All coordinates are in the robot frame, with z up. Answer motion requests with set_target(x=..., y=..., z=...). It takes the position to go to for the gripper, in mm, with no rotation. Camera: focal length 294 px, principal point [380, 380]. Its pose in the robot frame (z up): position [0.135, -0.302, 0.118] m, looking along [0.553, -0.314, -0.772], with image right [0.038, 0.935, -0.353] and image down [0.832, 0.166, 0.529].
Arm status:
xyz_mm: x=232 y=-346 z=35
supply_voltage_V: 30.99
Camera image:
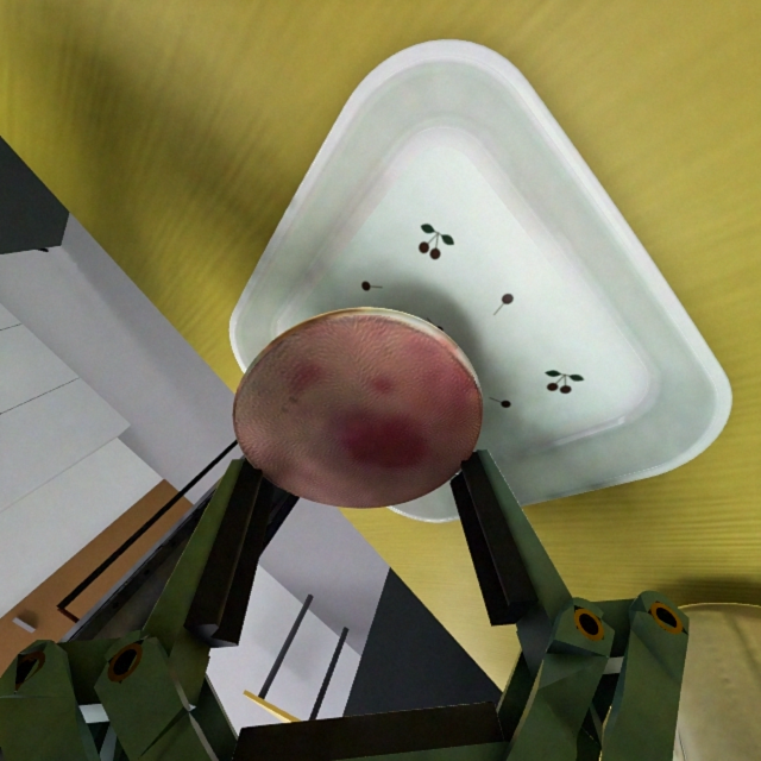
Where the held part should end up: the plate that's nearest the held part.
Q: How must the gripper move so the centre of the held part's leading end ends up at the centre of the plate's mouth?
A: set_target(x=227, y=-334, z=10)

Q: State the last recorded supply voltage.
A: 30.99 V
